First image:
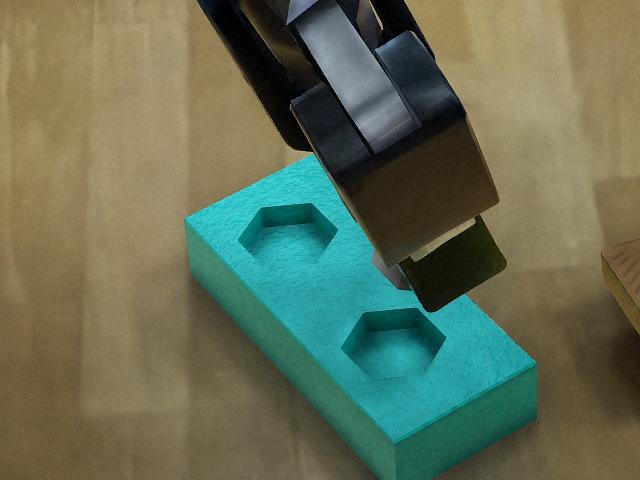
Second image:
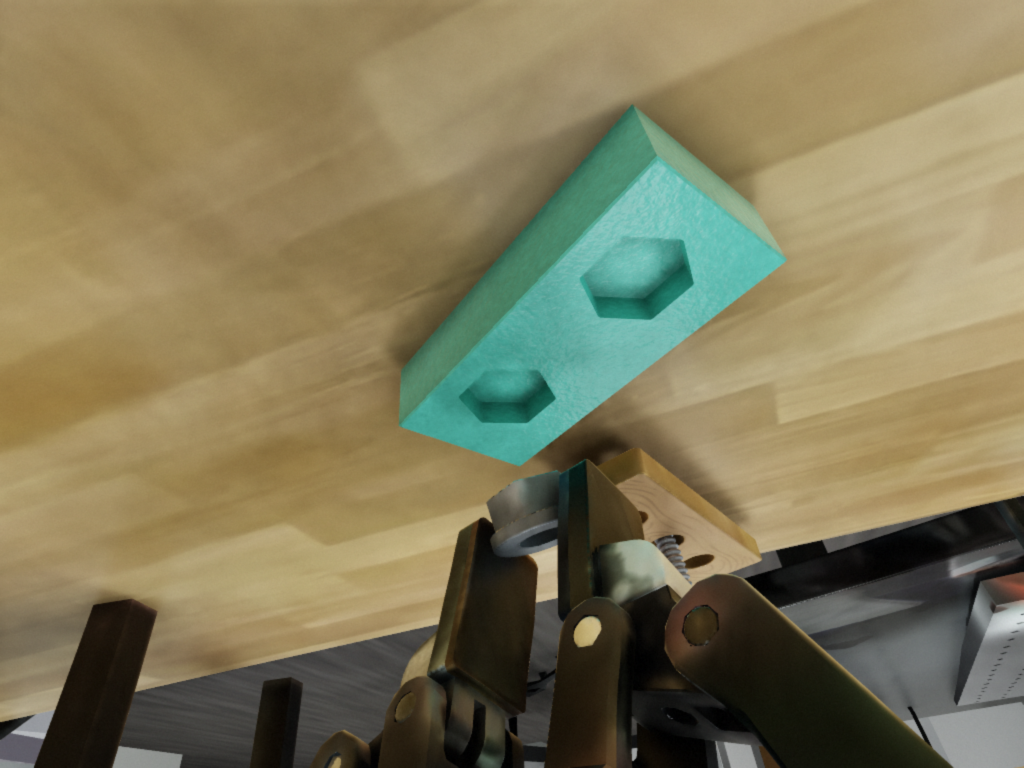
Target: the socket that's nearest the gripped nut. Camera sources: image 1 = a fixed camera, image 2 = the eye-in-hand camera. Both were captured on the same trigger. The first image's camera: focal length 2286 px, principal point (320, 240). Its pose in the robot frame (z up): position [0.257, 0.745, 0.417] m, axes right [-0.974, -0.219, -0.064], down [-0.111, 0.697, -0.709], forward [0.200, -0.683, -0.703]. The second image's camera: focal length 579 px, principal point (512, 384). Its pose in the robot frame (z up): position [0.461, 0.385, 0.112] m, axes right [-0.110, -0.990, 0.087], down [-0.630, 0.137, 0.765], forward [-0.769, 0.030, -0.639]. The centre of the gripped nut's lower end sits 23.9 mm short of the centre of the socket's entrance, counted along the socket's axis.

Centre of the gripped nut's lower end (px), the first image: (416, 268)
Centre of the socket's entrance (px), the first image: (393, 343)
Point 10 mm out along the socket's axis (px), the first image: (391, 313)
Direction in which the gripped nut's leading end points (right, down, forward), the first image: [-0.17, 0.80, 0.58]
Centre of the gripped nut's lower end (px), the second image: (528, 490)
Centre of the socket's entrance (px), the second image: (507, 397)
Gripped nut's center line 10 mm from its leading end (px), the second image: (542, 530)
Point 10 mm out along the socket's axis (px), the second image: (511, 429)
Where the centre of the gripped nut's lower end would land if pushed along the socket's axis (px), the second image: (519, 410)
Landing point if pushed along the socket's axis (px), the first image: (419, 339)

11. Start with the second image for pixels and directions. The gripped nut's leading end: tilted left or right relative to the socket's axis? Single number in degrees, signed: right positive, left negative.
-12

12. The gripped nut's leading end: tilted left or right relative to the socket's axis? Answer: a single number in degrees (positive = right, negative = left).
-12

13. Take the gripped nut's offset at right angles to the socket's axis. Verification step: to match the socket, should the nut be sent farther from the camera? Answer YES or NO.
NO

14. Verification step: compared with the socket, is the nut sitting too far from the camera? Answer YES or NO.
YES

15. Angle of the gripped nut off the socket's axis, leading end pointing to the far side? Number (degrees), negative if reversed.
-11

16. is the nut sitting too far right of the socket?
yes

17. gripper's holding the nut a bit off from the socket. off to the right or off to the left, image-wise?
to the right

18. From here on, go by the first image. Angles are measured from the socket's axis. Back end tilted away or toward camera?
away

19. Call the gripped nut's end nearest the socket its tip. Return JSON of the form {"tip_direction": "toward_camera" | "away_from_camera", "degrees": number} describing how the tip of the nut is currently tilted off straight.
{"tip_direction": "toward_camera", "degrees": 9}
